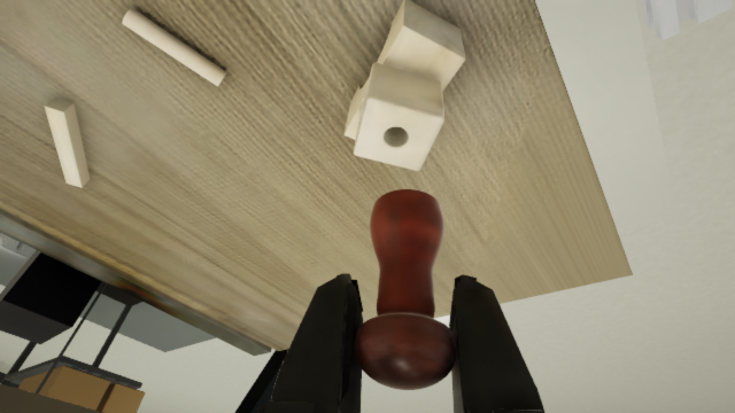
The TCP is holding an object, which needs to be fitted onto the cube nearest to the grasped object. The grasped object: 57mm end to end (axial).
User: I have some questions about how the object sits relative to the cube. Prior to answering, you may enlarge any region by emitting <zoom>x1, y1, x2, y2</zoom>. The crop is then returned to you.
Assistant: <zoom>190, 3, 600, 413</zoom>
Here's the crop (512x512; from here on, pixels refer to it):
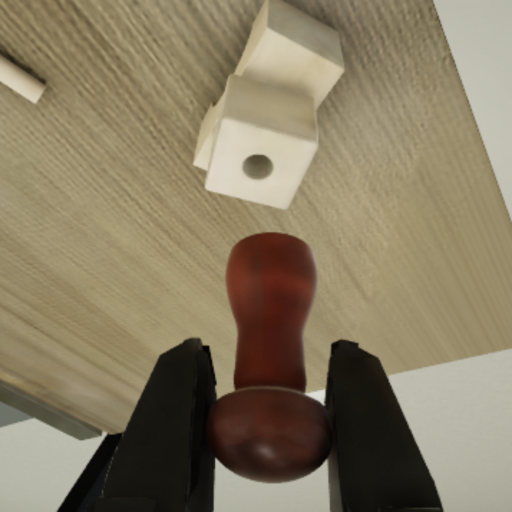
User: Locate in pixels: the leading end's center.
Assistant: (271, 257)
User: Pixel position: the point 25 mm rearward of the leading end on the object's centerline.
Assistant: (270, 339)
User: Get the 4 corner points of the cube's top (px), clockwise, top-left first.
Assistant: (222, 117), (320, 144), (287, 212), (201, 190)
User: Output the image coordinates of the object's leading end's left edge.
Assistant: (228, 256)
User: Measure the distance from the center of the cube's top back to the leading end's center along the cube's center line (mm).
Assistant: 33
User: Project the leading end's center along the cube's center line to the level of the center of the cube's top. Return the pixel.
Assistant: (273, 182)
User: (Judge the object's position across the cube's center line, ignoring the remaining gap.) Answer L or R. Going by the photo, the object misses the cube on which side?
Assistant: R
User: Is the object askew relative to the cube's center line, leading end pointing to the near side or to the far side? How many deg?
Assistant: 6 degrees to the near side
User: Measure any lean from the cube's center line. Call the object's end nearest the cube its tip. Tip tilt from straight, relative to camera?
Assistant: 6° toward the camera.
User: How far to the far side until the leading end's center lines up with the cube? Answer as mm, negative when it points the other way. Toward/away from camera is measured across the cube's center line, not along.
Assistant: -5
